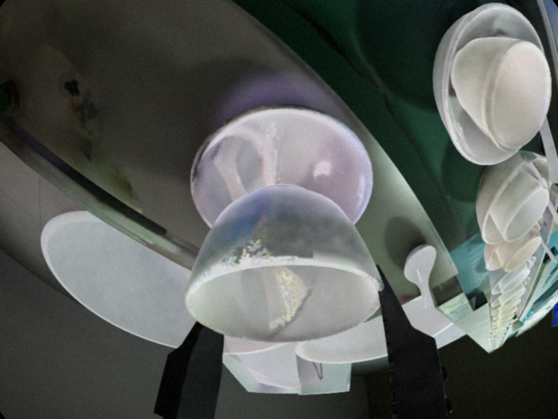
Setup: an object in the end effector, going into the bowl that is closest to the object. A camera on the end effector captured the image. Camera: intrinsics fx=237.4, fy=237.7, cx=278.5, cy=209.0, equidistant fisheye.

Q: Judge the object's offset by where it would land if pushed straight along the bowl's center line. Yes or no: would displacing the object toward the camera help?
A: Yes
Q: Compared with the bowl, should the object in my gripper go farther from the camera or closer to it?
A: It should go closer to the camera.
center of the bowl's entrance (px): (282, 197)
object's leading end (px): (281, 218)
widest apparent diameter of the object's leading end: 87 px
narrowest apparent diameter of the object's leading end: 62 px
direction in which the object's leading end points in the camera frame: [-0.02, -0.67, 0.74]
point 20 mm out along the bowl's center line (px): (283, 227)
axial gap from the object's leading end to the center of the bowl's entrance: 4 mm
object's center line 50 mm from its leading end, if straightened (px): (284, 316)
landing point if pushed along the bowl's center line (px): (281, 212)
